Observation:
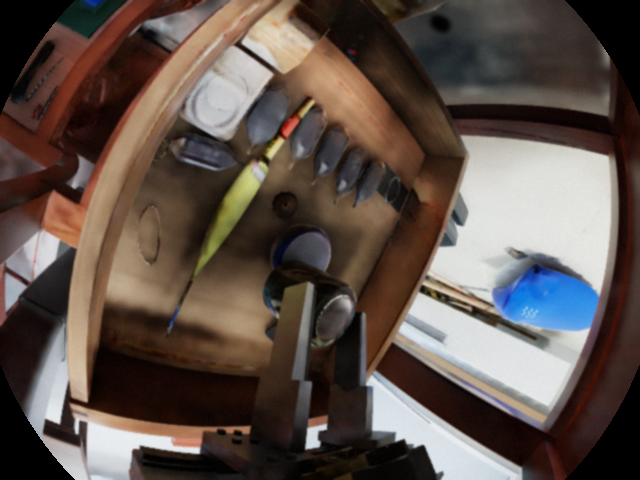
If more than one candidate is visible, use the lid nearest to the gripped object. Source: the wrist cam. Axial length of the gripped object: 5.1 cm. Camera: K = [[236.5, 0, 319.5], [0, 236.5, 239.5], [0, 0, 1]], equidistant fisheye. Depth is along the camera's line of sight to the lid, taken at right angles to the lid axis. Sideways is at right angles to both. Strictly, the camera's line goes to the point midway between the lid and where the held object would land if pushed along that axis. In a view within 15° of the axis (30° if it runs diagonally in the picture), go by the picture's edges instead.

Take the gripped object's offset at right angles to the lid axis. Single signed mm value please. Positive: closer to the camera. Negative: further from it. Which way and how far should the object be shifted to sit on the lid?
-3.5
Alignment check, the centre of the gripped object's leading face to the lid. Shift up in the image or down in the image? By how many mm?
Up, 23.5 mm
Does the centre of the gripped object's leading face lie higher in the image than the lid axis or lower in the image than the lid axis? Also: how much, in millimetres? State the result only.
Lower, 23.5 mm
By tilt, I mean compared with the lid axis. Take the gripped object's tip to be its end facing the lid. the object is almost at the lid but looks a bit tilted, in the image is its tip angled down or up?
its tip is angled down.
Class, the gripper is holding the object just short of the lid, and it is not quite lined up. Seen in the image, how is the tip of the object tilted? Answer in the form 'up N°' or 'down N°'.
down 6.8°
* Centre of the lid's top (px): (306, 258)
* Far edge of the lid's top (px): (324, 273)
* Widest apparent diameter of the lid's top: 62 px
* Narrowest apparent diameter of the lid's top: 50 px
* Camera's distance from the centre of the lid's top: 16.6 cm
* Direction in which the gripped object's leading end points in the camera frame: [-0.62, -0.15, 0.77]
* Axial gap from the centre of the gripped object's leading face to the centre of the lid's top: 4.4 mm
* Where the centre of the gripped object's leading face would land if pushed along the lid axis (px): (283, 283)
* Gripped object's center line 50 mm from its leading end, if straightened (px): (330, 324)
